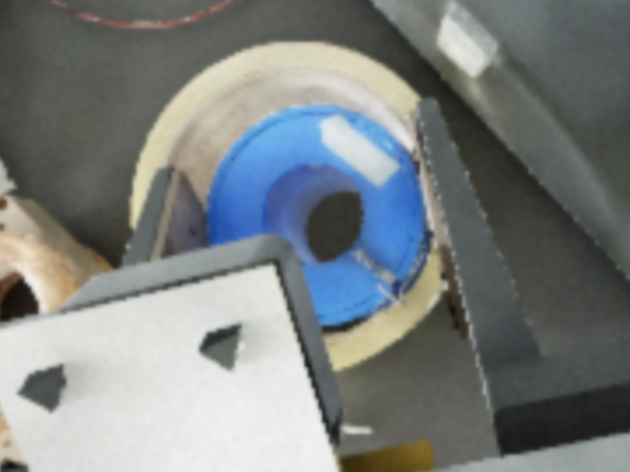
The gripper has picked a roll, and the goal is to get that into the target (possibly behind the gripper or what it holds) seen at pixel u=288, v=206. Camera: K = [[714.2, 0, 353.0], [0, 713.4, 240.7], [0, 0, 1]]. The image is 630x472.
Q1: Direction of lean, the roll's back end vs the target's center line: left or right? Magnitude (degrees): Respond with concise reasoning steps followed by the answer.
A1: Leading end at [344, 231]
30 mm back along its center line: [324, 220]
If it were straight, that would be at [323, 222]
The difference has a component of 1.8 px right
At about 4.06 px/mm, that's 1.8 / 4.06 = 0.4 mm
Its back end leans asin(0.4 / 30) = 1° that way, so its leading end points left
Final answer: Right, 1 degree
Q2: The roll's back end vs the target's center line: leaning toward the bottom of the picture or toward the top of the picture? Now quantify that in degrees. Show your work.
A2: Leading end at [344, 231]
30 mm back along its center line: [324, 220]
If it were straight, that would be at [323, 222]
The difference has a component of 2.0 px toward the top of the picture
At about 4.13 px/mm, that's 2.0 / 4.13 = 0.5 mm
Its back end leans asin(0.5 / 30) = 1° that way, so its leading end points toward the bottom of the picture
Final answer: Up, 1 degree
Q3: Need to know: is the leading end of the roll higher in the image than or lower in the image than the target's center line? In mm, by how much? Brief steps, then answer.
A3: Leading end at [344, 231], target at [288, 206]
Gap along the axis ≈ 0.9 mm
Pushed straight in, it lands at [345, 231]
Its miss has a component of 25.6 px toward the bottom of the picture
Scale that way ≈ 3.48 px/mm
Offset = 25.6 / 3.48 = 7.4 mm
Final answer: Lower, 7.4 mm
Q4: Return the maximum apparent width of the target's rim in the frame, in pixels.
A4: 276 px
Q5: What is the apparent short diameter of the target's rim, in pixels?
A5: 265 px
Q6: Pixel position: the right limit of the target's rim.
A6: [427, 204]
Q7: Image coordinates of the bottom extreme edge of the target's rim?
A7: [287, 345]
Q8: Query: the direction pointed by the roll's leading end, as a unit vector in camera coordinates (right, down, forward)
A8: [0.15, 0.07, 0.99]
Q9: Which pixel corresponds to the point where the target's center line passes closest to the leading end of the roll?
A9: [287, 206]
